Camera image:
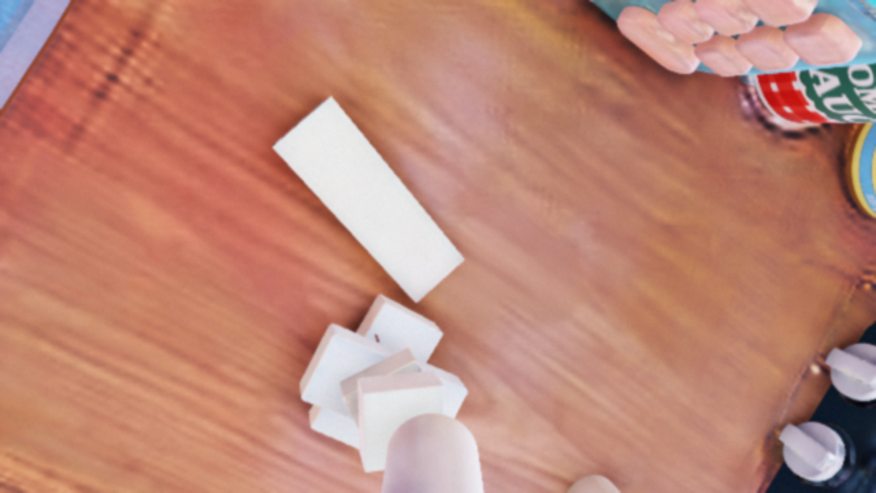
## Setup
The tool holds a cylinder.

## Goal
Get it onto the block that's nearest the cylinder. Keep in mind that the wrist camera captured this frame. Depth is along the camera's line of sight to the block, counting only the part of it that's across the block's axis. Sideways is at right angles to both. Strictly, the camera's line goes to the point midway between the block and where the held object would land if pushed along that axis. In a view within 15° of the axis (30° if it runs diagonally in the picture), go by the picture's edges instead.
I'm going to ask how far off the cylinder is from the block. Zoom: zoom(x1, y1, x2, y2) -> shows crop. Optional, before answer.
zoom(330, 283, 540, 493)
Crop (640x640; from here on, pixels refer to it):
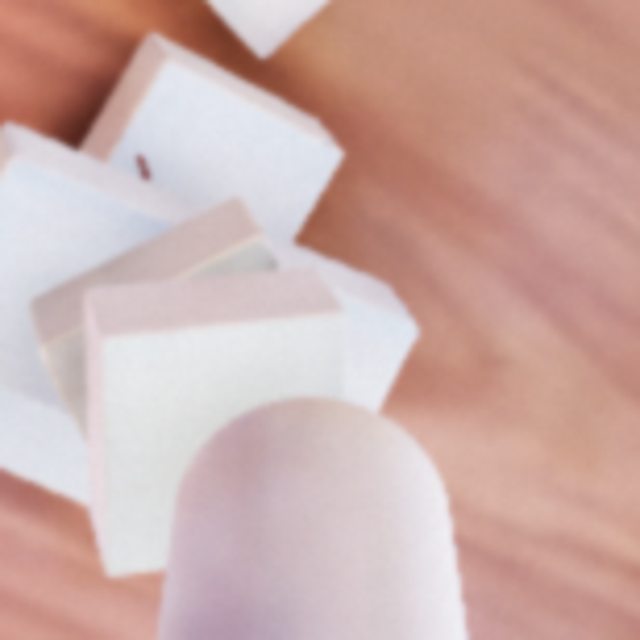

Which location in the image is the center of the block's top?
[228, 445]

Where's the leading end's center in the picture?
[311, 521]

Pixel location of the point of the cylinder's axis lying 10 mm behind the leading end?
[310, 573]

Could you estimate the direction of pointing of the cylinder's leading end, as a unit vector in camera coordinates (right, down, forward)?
[0.00, -0.21, 0.98]

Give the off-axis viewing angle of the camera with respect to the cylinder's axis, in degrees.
30°

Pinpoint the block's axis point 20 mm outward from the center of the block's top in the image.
[266, 533]

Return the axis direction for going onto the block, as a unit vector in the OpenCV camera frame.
[-0.25, -0.19, 0.95]

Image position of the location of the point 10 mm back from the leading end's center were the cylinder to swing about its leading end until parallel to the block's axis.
[334, 570]

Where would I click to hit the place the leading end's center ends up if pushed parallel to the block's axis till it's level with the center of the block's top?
[279, 455]

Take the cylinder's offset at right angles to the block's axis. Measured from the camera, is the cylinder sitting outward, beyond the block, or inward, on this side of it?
Outward

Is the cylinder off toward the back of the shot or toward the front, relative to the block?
Toward the back

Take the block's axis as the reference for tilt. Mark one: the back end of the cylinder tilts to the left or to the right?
left

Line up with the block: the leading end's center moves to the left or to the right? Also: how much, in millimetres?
Left, 4.9 mm

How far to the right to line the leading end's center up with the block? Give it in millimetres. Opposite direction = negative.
-4.9

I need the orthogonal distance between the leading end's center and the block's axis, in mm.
6.5 mm
